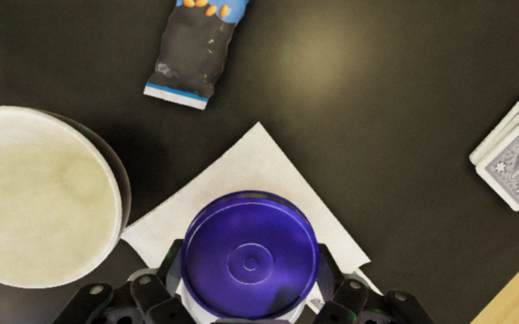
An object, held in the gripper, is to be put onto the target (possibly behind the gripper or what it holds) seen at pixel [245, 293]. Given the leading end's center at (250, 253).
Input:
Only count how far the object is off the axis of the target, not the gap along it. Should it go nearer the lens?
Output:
No
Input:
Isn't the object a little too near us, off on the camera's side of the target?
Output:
Yes
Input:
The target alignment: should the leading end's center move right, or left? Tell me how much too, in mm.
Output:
4 mm left
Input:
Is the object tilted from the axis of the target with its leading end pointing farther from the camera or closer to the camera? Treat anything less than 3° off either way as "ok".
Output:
ok
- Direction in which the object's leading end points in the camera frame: [-0.04, -0.20, 0.98]
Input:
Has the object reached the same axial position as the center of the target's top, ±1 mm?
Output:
Yes
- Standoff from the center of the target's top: 1 mm
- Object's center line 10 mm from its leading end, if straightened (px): (250, 262)
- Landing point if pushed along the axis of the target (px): (250, 252)
